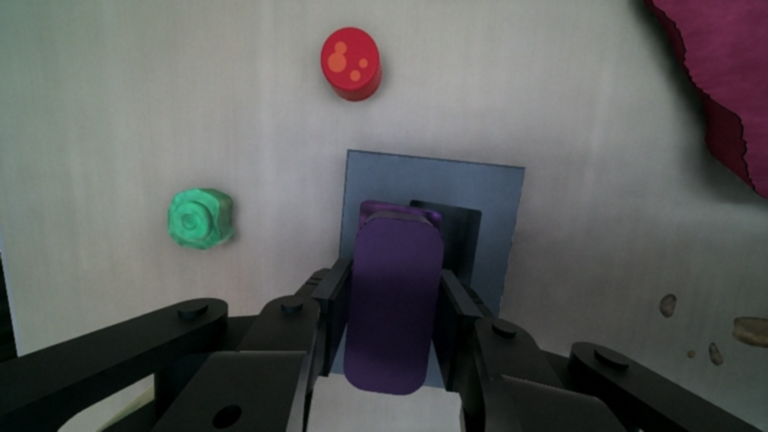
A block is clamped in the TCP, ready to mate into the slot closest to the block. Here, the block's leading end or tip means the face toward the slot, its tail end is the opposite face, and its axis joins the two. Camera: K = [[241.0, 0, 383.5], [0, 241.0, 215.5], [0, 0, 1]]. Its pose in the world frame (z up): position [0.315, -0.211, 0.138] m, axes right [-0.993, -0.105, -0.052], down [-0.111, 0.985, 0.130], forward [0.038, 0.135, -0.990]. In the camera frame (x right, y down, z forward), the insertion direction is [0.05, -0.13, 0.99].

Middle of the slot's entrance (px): x=436, y=273
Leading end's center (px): x=392, y=272
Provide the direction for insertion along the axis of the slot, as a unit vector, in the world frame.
[0.00, 0.00, -1.00]
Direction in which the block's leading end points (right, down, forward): [0.04, -0.12, 0.99]
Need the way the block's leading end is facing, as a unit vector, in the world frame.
[0.01, 0.01, -1.00]
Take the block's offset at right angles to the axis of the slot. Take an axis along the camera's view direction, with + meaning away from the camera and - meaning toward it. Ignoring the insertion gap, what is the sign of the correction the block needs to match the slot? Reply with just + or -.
+
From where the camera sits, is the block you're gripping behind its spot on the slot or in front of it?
In front
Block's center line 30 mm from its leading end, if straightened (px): x=390, y=304
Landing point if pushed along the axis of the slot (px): x=392, y=271
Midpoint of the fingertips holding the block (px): x=391, y=293
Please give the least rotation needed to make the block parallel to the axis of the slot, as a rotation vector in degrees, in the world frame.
[-1, 1, 0]
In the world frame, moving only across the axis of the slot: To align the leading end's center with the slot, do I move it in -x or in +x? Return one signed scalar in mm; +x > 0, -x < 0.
-20.6
